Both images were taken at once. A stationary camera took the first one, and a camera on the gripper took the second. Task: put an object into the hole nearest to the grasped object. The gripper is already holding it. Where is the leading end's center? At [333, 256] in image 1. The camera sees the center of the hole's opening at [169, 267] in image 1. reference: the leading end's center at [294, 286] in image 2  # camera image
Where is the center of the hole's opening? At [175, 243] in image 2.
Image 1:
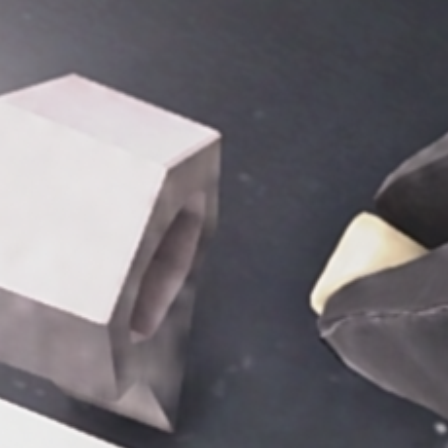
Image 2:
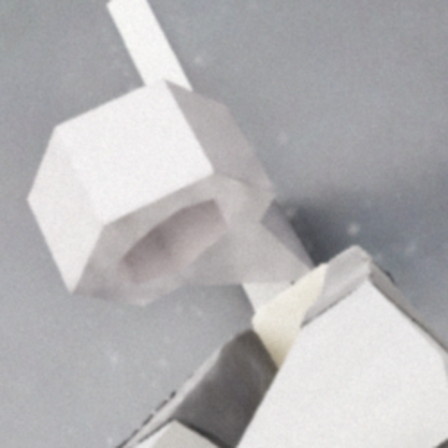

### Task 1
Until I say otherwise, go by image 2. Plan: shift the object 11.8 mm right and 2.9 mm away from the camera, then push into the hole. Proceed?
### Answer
Not yet. That move goes the wrong way. Tilt the object's rear end 2.5° left and 13.3° toward the camera, pivoting on its leading end. Shift the object 11.8 mm left and 2.9 mm away from the camera. Then push it straight in.
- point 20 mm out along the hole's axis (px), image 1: [334, 330]
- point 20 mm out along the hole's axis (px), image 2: [235, 358]
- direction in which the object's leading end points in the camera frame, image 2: [-0.52, -0.82, 0.26]
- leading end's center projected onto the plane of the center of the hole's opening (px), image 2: [243, 196]
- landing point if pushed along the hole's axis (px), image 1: [211, 208]
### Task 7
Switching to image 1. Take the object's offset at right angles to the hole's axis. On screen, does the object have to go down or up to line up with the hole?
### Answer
Down
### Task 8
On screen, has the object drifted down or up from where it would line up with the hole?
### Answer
Up
